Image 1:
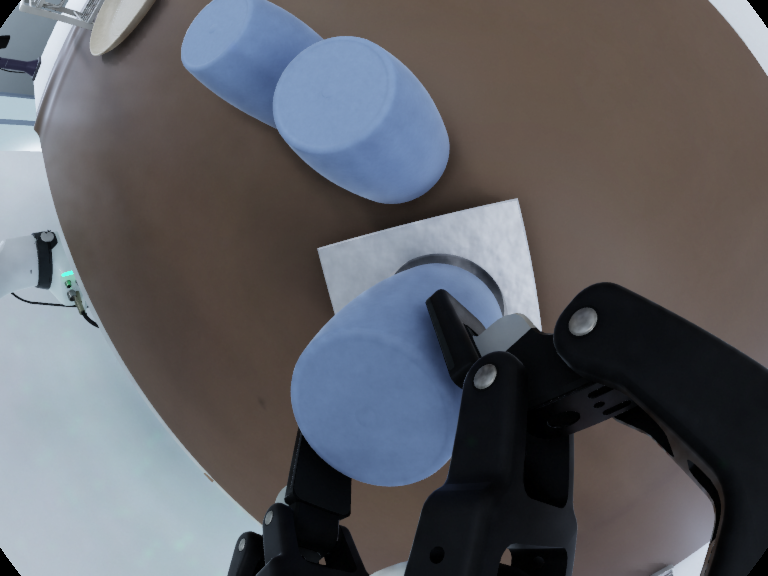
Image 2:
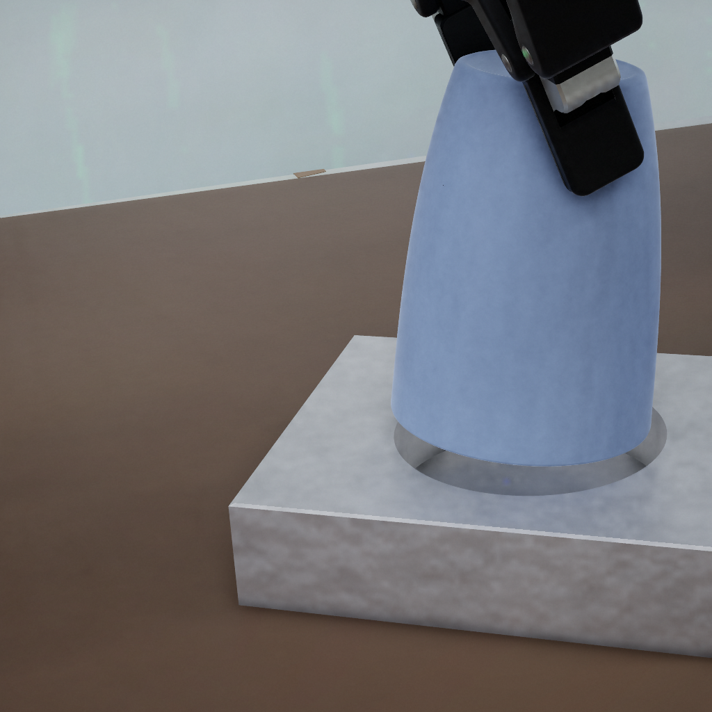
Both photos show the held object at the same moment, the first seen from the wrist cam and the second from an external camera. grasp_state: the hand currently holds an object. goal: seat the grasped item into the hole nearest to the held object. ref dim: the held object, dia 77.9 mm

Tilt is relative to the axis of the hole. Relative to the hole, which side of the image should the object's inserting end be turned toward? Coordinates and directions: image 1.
Left
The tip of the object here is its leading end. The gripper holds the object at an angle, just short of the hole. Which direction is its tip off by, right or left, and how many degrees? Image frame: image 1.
Right, 6 degrees
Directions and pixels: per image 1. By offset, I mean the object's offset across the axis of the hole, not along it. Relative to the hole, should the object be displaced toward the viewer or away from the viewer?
Toward the viewer
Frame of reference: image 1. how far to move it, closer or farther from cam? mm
closer, 4 mm
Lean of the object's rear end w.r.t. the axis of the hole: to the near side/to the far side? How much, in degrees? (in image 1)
Near side, 2°
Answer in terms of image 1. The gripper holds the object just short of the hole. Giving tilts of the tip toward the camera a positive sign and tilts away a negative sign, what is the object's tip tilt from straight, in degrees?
-2°
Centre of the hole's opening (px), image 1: (439, 322)
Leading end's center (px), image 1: (436, 330)
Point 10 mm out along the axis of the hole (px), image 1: (437, 327)
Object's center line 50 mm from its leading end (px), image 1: (414, 358)
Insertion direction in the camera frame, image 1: [0.26, -0.19, 0.95]
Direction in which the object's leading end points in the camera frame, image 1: [0.34, -0.11, 0.93]
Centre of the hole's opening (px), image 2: (529, 430)
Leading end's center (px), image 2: (519, 412)
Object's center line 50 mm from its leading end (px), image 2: (533, 253)
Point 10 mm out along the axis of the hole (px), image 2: (528, 400)
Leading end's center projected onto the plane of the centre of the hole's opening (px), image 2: (520, 427)
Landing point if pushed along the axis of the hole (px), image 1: (437, 328)
